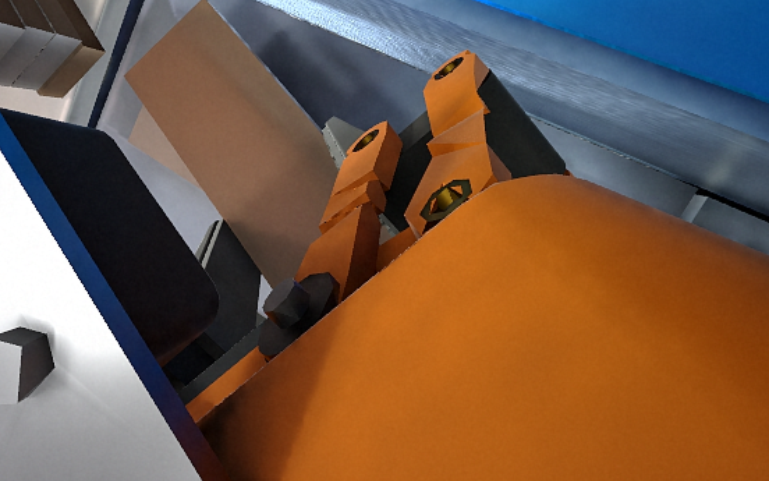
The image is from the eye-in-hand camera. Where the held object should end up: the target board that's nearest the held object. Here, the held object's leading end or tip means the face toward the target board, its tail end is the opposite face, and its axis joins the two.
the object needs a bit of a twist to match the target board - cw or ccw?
ccw
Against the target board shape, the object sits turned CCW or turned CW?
CW
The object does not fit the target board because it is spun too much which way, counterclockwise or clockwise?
clockwise
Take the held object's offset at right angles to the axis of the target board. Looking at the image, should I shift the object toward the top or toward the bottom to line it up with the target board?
Shift it toward the top of the image.
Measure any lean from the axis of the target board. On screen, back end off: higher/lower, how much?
Higher, 9°
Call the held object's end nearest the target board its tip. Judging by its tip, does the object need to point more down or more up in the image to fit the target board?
up
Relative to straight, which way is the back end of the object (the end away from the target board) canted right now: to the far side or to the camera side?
Camera side
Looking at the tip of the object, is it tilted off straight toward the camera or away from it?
Away
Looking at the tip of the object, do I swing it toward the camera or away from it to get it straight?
Toward
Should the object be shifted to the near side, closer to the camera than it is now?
No
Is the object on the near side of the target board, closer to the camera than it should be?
Yes
